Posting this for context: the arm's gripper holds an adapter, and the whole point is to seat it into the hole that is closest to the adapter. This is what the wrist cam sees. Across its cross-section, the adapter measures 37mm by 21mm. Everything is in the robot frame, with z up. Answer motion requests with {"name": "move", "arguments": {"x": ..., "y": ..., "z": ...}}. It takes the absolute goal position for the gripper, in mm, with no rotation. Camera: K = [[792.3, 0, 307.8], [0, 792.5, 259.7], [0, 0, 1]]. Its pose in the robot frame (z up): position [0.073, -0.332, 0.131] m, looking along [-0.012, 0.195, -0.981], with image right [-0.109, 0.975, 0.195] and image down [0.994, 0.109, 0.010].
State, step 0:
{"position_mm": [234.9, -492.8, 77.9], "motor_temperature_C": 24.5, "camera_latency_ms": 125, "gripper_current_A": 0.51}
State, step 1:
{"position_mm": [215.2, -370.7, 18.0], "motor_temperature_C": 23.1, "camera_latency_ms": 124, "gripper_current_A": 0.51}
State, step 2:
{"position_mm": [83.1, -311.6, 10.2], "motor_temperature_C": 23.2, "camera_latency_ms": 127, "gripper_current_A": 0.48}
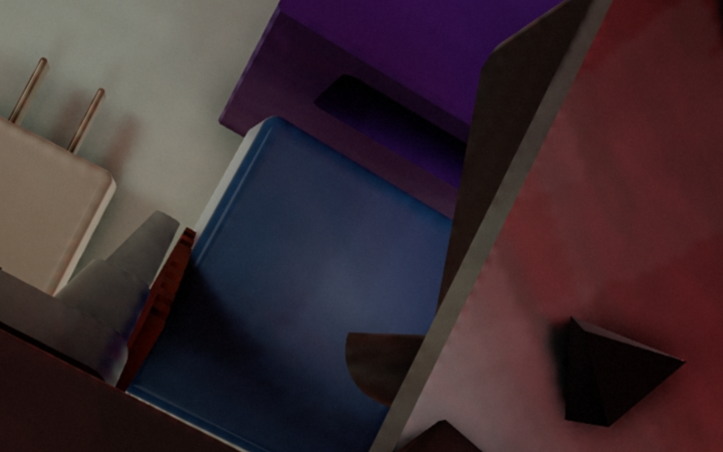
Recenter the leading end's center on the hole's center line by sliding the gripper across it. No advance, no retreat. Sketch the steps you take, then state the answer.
Now at [83.1, -311.6, 10.2]
Move by [2.7, 6.8, 3.6]
x: 83.1 + 2.7 = 85.8
y: -311.6 + 6.8 = -304.8
z: 10.2 + 3.6 = 13.8
=> {"name": "move", "arguments": {"x": 85.8, "y": -304.8, "z": 13.8}}
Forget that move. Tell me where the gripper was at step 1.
[215.2, -370.7, 18.0]
